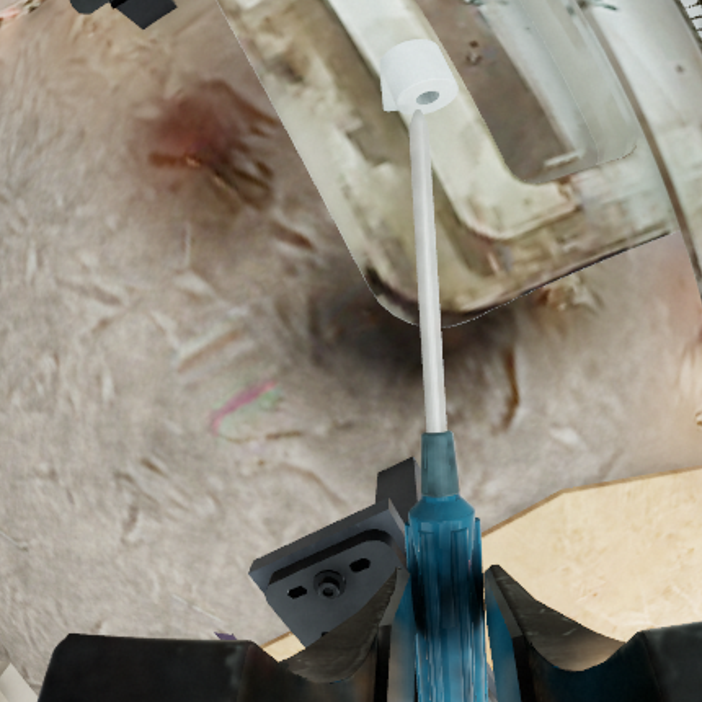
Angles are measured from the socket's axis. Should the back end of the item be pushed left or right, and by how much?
Right, 15.5°

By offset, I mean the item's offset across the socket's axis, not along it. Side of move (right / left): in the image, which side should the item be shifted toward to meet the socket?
Right
